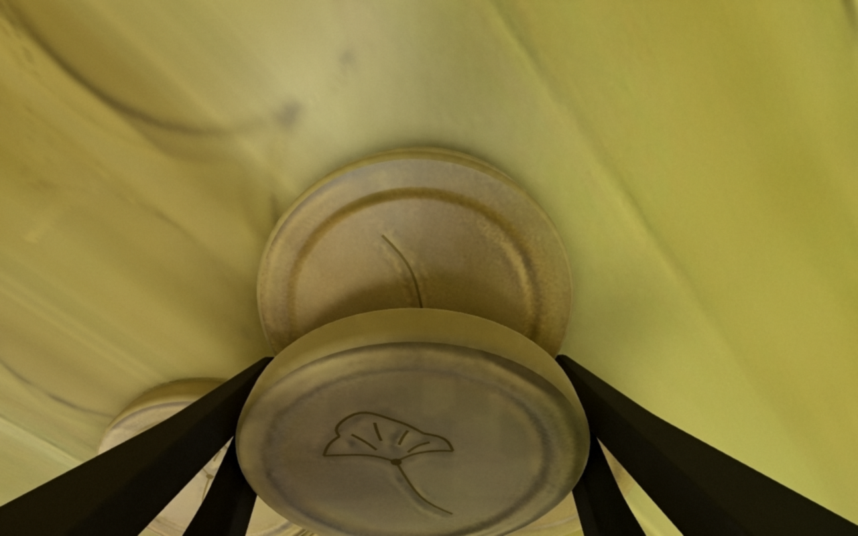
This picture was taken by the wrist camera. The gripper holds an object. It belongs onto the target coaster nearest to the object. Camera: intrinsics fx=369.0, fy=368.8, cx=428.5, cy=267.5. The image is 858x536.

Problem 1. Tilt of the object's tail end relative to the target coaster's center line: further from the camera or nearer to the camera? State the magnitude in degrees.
Further, 6°
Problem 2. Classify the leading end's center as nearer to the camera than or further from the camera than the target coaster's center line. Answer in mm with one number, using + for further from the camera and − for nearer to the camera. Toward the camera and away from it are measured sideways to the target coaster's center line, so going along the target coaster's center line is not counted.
26.3
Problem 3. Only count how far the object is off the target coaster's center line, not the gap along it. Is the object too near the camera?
No
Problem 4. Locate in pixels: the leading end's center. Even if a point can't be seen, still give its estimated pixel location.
x=415, y=434
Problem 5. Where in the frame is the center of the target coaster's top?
x=417, y=317
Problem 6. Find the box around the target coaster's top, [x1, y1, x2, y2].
[257, 153, 575, 433]
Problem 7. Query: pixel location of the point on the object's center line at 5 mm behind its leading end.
x=414, y=453
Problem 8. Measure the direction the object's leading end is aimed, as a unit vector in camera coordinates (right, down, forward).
[-0.01, -0.50, 0.86]
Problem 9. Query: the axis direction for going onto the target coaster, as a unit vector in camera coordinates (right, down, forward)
[-0.02, -0.40, 0.91]
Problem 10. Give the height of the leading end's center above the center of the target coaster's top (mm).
12.2 mm
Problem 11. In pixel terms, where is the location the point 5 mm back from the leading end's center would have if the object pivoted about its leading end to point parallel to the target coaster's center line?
x=414, y=451
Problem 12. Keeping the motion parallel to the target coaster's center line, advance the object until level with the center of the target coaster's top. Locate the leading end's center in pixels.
x=416, y=398
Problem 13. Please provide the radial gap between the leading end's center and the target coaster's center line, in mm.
26.3 mm
